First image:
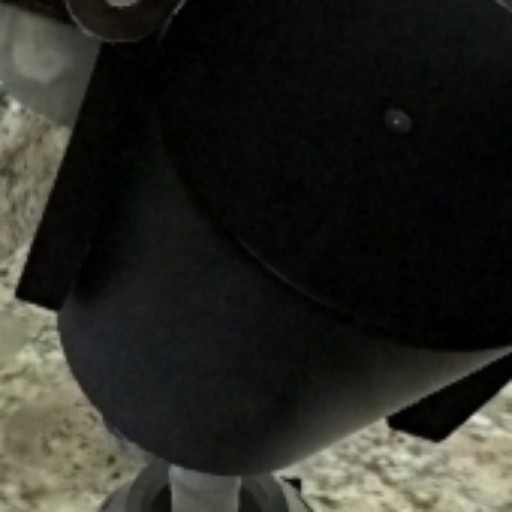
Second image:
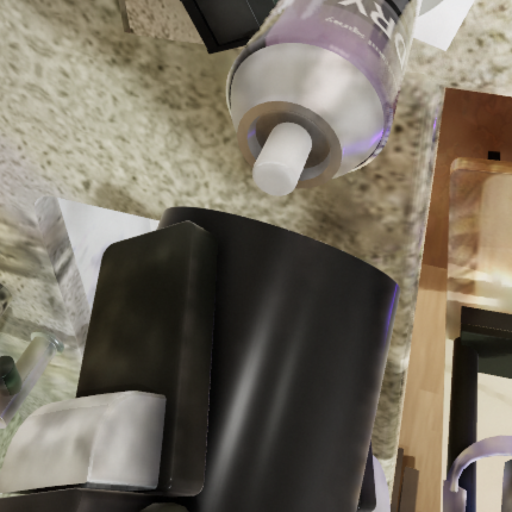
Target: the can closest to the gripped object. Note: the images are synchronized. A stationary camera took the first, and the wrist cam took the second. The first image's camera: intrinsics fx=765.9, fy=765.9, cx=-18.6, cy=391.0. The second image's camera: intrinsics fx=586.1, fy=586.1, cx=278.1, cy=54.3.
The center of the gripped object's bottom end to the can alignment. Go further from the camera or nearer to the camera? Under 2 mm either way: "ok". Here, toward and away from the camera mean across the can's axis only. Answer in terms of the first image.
Nearer

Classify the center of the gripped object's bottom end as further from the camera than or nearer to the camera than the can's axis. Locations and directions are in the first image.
Further

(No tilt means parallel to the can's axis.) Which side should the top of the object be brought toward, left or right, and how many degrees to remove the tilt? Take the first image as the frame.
Left, 23°

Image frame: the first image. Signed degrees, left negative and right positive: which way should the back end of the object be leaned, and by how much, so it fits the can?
-23°

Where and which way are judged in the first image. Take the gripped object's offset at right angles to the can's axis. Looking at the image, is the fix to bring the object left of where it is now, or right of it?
The fix is to bring it left.

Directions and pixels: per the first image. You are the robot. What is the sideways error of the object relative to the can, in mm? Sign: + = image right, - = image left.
+1.4 mm

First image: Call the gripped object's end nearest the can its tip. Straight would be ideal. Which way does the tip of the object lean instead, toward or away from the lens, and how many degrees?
Away from the lens, 19°
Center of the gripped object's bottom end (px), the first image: [211, 321]
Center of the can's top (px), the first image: [204, 466]
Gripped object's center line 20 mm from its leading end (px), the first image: [270, 257]
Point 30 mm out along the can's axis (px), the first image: [202, 349]
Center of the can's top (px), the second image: [272, 180]
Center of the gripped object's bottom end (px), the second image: [278, 253]
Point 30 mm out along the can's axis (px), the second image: [228, 273]
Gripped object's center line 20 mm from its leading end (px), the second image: [247, 355]
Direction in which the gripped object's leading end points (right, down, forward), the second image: [0.30, -0.83, 0.46]
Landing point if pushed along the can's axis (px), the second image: [309, 174]
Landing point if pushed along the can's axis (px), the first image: [211, 420]

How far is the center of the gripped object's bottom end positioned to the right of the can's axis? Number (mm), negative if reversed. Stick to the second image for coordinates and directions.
+8.0

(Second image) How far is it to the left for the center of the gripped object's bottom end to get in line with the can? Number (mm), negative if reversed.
+8.0
